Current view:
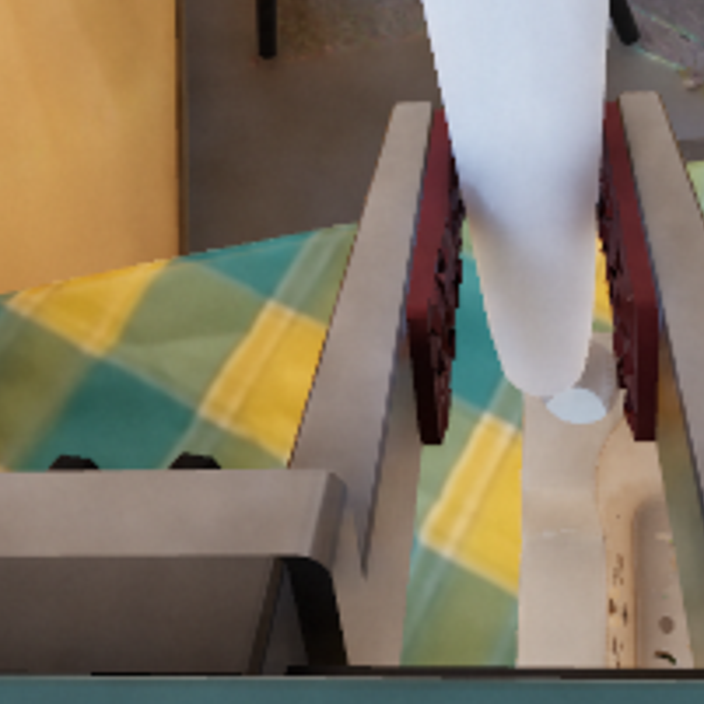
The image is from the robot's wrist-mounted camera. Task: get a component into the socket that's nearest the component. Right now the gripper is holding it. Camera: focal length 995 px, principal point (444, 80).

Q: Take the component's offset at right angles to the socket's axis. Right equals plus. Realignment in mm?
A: 6.7 mm
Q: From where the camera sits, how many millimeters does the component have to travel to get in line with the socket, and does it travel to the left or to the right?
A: 6.7 mm, to the right
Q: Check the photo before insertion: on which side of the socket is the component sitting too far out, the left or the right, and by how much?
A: The left, 6.7 mm
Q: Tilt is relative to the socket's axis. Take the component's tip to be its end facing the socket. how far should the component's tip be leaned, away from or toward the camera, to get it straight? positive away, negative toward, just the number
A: +2.8°
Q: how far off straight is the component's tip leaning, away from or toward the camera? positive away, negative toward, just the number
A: -2.8°
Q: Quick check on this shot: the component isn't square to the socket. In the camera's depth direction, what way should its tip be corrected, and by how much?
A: Away from the camera, 2.8°
